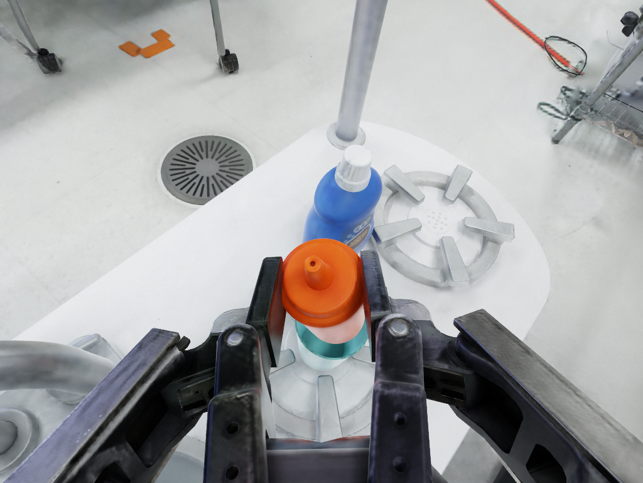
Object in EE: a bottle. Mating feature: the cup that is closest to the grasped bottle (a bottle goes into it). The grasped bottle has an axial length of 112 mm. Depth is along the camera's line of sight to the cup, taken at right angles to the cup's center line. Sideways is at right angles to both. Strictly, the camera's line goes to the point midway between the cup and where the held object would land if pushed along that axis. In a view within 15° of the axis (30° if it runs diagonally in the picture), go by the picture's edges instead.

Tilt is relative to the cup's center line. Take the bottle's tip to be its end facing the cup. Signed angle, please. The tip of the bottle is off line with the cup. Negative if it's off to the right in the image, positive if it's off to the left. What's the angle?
-7°
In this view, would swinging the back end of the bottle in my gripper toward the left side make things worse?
Yes
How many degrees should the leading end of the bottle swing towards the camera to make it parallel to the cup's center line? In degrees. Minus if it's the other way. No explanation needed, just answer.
14
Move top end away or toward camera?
away
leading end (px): [335, 313]
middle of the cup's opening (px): [333, 320]
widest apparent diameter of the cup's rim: 74 px
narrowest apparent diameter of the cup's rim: 70 px
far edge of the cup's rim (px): [345, 289]
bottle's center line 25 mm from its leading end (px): [332, 307]
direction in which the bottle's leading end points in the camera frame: [0.10, 0.33, 0.94]
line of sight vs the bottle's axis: 9°
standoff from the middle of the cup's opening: 13 mm
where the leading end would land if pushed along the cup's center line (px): [333, 320]
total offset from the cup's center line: 0 mm
